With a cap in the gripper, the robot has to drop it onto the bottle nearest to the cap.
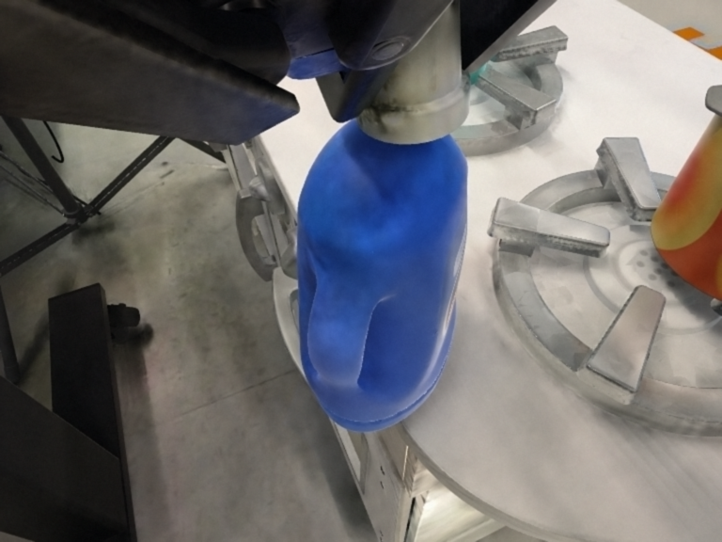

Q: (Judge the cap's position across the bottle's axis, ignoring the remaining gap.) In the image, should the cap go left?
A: Yes

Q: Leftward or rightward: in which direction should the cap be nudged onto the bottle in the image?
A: Leftward

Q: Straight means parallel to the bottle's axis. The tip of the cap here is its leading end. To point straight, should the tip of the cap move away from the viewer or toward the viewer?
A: away

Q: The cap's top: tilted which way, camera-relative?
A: Away from the camera.

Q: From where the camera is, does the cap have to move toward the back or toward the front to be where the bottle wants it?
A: front

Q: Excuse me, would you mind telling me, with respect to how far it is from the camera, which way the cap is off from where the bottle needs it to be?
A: Too far from the camera

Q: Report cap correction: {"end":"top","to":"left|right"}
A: {"end":"top","to":"right"}

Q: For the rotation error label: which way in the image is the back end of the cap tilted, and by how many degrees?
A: Left, 5°

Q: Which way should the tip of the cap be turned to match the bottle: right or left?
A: Left
